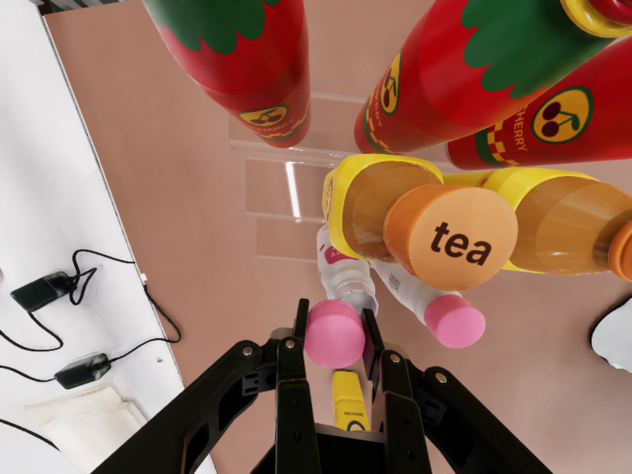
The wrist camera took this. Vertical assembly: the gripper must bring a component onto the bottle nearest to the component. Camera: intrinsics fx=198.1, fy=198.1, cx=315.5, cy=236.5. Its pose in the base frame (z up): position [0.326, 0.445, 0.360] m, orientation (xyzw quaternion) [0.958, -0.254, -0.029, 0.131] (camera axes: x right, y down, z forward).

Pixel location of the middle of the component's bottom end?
(332, 324)
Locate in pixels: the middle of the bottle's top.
(356, 308)
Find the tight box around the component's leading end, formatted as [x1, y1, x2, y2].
[305, 298, 360, 348]
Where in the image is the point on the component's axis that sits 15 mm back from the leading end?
(334, 339)
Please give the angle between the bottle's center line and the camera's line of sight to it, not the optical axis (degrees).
37 degrees
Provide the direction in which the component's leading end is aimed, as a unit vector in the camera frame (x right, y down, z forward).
[0.03, -0.21, 0.98]
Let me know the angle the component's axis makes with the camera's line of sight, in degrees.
36 degrees
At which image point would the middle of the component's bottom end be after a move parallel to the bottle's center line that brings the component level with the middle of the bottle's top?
(331, 312)
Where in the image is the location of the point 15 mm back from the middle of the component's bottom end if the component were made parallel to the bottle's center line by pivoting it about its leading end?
(335, 340)
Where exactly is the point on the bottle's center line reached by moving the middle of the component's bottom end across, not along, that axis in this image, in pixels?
(360, 319)
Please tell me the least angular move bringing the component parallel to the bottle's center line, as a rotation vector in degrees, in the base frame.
[4, 1, 0]
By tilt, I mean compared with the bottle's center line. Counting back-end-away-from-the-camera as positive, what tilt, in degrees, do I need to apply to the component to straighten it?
4 degrees
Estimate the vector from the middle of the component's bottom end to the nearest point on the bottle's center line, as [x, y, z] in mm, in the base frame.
[18.5, -6.8, 0.0]
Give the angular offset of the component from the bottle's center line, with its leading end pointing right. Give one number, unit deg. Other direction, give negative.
2
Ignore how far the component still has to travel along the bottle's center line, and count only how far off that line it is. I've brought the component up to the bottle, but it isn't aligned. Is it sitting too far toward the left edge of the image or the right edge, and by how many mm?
The left edge, 19.7 mm
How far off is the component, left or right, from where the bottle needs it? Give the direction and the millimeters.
19.7 mm left
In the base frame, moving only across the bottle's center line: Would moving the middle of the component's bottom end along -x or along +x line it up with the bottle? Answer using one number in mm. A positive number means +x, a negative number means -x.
18.5
